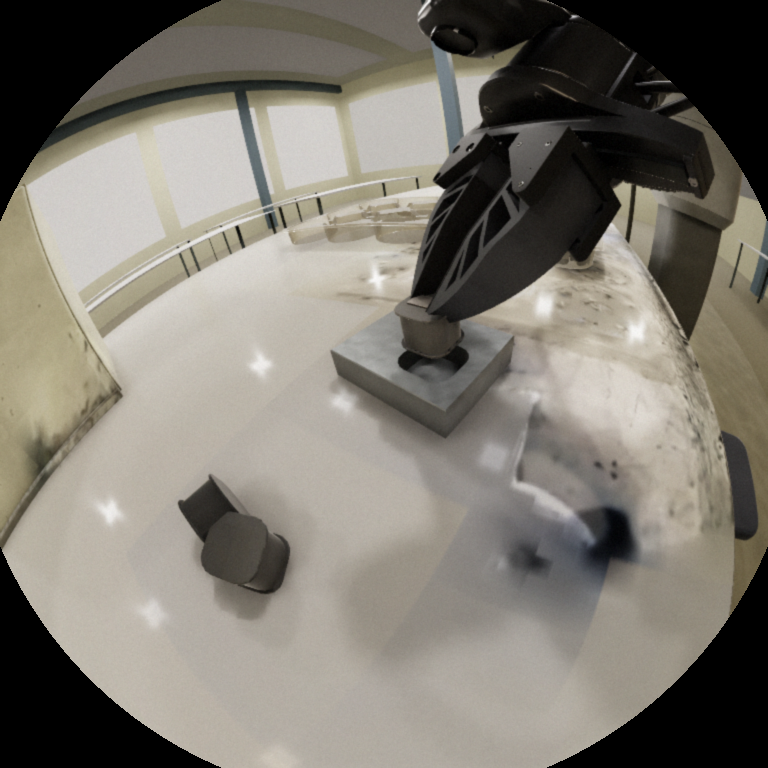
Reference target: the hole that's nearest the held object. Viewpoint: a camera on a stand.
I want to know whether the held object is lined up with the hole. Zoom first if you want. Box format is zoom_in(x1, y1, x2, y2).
zoom_in(360, 290, 500, 430)
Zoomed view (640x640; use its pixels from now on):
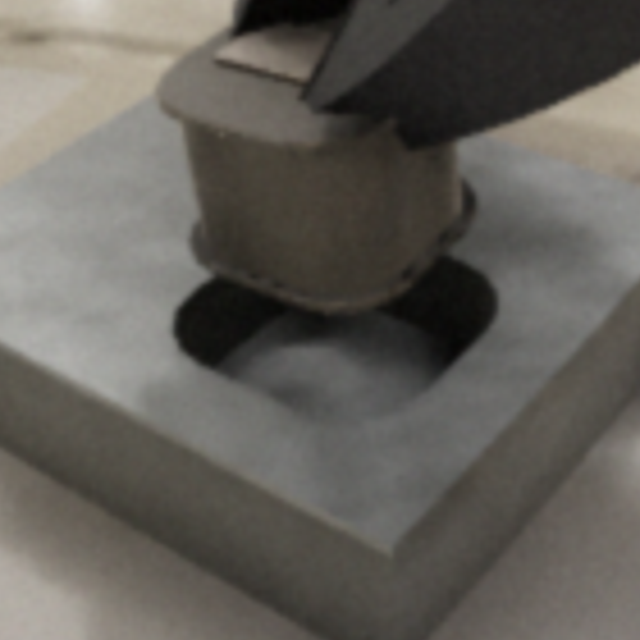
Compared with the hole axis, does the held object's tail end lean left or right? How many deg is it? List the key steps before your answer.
Bottom at [334, 224]
20 mm back along its center line: [310, 61]
If it were straight, that would be at [323, 57]
The difference has a component of 13.9 px left
At about 10.08 px/mm, that's 13.9 / 10.08 = 1.4 mm
Its tail end leans asin(1.4 / 20) = 4° that way, so its bottom points right
Final answer: 4° left
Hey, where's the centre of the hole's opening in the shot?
[336, 310]
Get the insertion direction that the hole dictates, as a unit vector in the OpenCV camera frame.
[0.15, 0.74, 0.66]
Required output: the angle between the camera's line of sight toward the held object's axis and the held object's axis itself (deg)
55
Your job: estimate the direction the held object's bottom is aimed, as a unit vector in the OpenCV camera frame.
[0.22, 0.71, 0.67]
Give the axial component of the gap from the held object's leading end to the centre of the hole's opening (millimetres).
10.4
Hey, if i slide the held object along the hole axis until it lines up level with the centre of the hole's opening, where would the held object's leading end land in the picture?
[338, 301]
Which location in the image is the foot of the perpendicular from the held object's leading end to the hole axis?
[331, 232]
